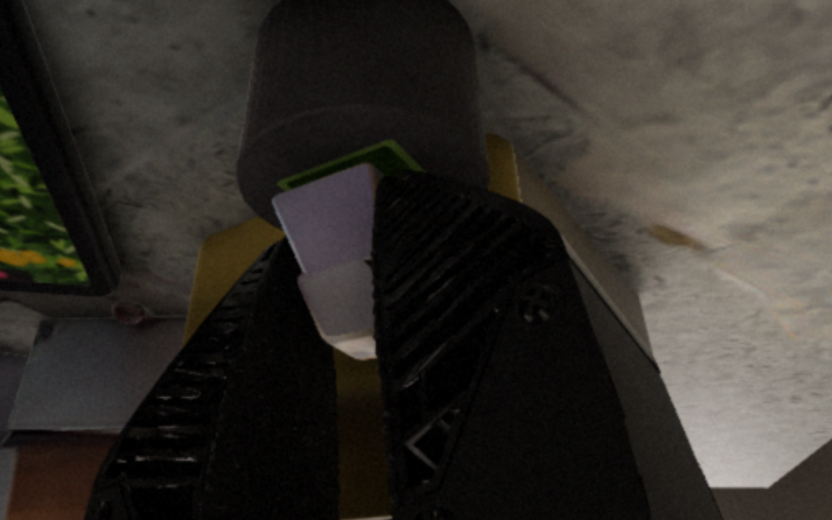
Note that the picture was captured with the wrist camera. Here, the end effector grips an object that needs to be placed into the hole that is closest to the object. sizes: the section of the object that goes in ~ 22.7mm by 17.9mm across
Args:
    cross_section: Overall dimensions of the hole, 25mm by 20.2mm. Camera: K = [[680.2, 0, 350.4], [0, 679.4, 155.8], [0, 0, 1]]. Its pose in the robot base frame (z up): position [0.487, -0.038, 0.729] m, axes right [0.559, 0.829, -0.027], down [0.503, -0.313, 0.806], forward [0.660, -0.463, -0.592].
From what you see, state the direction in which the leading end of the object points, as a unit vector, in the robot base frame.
[-0.08, -0.09, -0.99]

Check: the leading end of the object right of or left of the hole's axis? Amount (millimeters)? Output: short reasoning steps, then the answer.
Leading end at x=341, y=197, hole at x=361, y=188
Gap along the axis ≈ 4.8 mm
Pushed straight in, it lands at x=342, y=177
Its miss has a component of 20.1 px left
Scale that way ≈ 4.84 px/mm
Offset = 20.1 / 4.84 = 4.2 mm
=> Left, 4.2 mm

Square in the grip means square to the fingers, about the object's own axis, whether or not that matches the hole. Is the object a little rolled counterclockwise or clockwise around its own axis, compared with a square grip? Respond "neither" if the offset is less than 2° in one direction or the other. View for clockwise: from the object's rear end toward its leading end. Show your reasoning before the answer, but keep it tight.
Across its leading end, its midline runs from x=293, y=213 to x=391, y=179
Square in the fingers, that would run from x=297, y=216 to x=387, y=176
So it's rolled about 7° clockwise
=> Clockwise

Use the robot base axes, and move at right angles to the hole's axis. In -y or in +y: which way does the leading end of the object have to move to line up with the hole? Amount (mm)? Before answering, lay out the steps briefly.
Move right ≈ 4.2 mm, along [0.57, 0.82, 0.00]
Move away from the camera ≈ 4.1 mm, along [0.82, -0.57, 0.00]
y: 4.2 × 0.82 + 4.1 × -0.57 = 1.1 mm
=> +y, 1.1 mm

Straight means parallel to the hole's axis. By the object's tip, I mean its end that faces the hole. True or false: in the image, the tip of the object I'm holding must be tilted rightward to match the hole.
True

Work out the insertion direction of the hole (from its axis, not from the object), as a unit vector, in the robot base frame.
[0.00, 0.00, -1.00]

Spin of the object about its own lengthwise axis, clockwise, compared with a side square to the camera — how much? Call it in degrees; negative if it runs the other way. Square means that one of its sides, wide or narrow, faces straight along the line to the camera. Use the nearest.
-25

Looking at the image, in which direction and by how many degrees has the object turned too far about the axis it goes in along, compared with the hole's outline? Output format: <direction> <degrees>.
clockwise 6

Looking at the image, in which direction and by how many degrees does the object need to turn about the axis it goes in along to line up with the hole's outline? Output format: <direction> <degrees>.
counterclockwise 6

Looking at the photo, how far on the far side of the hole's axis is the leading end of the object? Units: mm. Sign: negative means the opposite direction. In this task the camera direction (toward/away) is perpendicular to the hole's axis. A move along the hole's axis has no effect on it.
-4.1

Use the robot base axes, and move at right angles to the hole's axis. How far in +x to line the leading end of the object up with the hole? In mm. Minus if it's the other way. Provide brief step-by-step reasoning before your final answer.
Move right ≈ 4.2 mm, along [0.57, 0.82, 0.00]
Move away from the camera ≈ 4.1 mm, along [0.82, -0.57, 0.00]
x: 4.2 × 0.57 + 4.1 × 0.82 = 5.8 mm
=> 5.8
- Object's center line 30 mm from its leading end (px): x=355, y=342
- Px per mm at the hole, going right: 4.8
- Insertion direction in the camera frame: [0.03, -0.81, 0.59]
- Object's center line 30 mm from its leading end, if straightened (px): x=335, y=341
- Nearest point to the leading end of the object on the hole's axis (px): x=361, y=208
